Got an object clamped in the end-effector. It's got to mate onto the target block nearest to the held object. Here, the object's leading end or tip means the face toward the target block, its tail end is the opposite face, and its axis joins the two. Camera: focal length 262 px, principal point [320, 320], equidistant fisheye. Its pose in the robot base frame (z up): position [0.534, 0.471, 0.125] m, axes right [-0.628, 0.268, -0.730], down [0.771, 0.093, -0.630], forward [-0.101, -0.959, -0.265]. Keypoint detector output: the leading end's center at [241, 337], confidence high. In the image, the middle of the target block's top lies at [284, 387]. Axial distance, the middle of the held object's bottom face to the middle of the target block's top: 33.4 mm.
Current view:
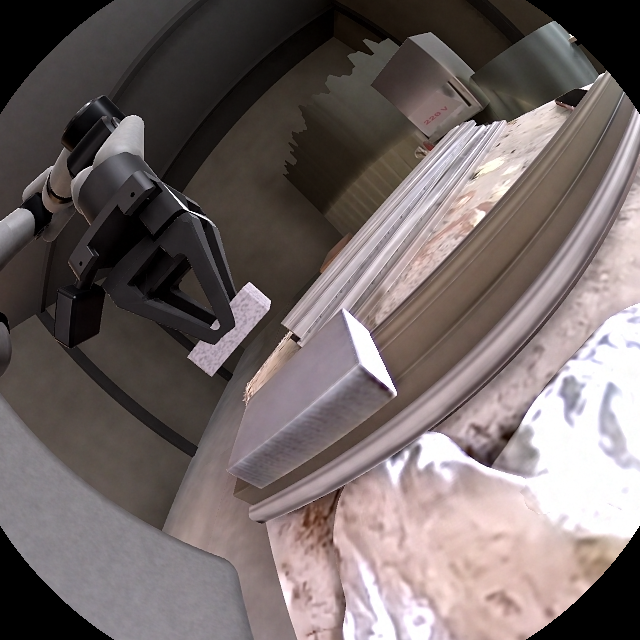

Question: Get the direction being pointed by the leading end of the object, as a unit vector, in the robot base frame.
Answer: [0.02, -0.01, -1.00]

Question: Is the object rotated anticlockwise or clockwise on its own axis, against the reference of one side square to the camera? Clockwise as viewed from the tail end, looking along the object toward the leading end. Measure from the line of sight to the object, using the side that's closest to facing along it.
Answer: Clockwise
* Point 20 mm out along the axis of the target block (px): [256, 367]
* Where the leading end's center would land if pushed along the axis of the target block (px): [281, 368]

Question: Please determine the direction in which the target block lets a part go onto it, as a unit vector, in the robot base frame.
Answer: [0.00, 0.00, -1.00]
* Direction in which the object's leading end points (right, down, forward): [0.72, 0.64, 0.27]

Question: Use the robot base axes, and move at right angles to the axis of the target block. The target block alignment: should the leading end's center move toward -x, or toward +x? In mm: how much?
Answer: +x, 3.2 mm

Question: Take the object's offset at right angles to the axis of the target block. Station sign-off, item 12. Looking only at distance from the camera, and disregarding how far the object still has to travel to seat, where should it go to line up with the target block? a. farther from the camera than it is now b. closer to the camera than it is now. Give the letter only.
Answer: b

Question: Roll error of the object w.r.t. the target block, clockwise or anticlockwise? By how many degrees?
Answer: Anticlockwise, 11 degrees

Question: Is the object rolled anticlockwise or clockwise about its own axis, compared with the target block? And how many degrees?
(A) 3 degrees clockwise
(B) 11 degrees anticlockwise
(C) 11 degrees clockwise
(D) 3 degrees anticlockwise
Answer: B

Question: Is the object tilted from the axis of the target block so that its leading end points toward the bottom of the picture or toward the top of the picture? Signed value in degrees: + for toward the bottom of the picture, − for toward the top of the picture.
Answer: 1
